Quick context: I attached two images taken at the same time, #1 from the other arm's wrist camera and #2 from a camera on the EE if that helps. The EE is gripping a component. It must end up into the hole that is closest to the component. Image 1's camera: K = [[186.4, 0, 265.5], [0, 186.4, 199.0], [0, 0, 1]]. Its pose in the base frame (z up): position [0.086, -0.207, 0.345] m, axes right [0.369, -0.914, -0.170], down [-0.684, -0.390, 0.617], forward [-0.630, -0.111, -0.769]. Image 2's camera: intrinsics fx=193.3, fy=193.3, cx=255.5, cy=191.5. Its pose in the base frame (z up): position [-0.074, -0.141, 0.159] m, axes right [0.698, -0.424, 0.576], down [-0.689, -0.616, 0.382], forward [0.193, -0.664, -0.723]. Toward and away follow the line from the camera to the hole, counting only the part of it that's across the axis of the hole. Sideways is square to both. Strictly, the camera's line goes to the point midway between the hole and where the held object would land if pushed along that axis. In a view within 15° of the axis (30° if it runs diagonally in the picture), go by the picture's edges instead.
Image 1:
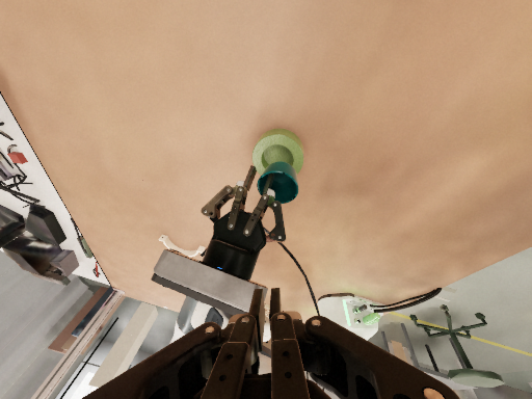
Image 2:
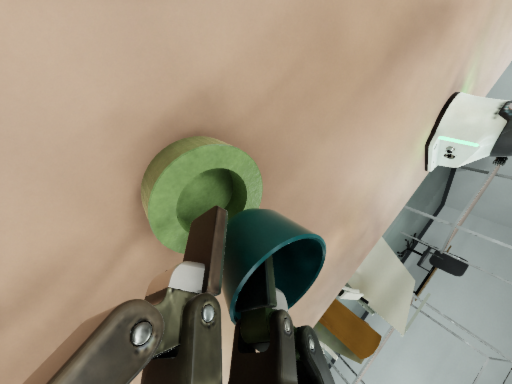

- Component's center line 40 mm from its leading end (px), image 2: (279, 277)
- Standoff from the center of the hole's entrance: 34 mm
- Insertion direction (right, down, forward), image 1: [0.17, -0.62, 0.77]
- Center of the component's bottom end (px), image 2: (245, 234)

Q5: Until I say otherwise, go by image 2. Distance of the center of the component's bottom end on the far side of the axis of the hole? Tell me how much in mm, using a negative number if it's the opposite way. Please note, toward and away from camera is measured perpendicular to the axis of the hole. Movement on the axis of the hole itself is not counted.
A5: 13

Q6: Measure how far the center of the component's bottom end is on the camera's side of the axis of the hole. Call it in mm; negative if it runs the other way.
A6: -13
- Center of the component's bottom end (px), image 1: (281, 172)
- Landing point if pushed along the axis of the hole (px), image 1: (283, 163)
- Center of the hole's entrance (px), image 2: (215, 204)

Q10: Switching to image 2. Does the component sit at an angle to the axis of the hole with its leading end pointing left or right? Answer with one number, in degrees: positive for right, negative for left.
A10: 5

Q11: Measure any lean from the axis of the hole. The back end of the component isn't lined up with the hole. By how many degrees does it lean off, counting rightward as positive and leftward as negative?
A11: -5°
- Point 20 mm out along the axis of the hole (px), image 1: (275, 165)
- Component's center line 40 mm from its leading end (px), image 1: (277, 186)
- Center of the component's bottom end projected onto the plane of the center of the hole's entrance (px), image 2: (223, 212)
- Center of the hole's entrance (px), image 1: (277, 160)
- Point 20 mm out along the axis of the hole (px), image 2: (227, 216)
